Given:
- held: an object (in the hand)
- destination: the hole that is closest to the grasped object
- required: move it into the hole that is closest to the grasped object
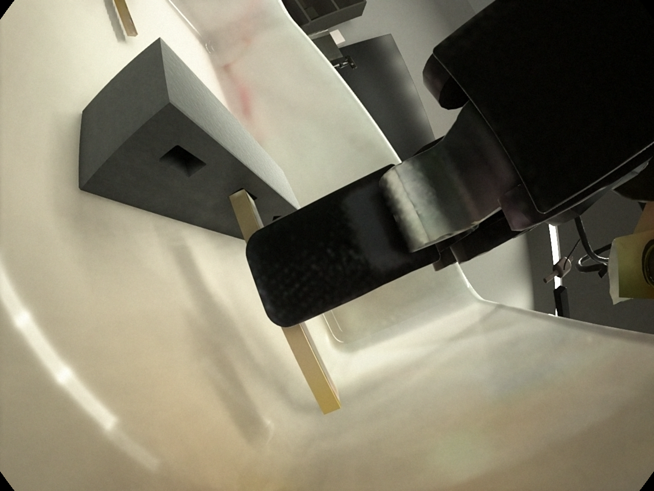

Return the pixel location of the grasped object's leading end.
(241, 197)

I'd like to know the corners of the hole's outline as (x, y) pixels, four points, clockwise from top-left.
(226, 197), (242, 187), (257, 198), (243, 206)

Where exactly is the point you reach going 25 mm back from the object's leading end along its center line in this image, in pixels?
(276, 285)

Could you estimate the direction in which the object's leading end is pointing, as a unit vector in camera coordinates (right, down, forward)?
[-0.42, -0.89, 0.17]

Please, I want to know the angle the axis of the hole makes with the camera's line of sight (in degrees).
63.2 deg

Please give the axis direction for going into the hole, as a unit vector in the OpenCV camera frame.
[-0.44, -0.88, 0.18]

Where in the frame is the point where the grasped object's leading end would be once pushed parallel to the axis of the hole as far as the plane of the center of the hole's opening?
(238, 188)

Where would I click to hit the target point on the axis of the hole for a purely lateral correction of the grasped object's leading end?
(246, 206)

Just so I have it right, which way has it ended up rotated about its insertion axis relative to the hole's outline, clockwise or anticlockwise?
Clockwise

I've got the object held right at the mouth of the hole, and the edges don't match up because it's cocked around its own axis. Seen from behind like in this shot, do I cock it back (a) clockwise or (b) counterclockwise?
b

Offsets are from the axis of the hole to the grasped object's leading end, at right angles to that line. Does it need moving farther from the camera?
Yes.

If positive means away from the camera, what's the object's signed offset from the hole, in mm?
-6.4 mm

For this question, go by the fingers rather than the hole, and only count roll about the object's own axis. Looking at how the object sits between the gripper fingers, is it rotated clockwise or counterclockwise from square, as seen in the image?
Clockwise

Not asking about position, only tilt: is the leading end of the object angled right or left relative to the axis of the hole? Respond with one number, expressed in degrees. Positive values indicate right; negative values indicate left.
1.2

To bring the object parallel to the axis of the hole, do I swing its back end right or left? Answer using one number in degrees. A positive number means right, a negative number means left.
1.2

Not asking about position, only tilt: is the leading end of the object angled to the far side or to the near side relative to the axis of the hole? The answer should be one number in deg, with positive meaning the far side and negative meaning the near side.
-0.6
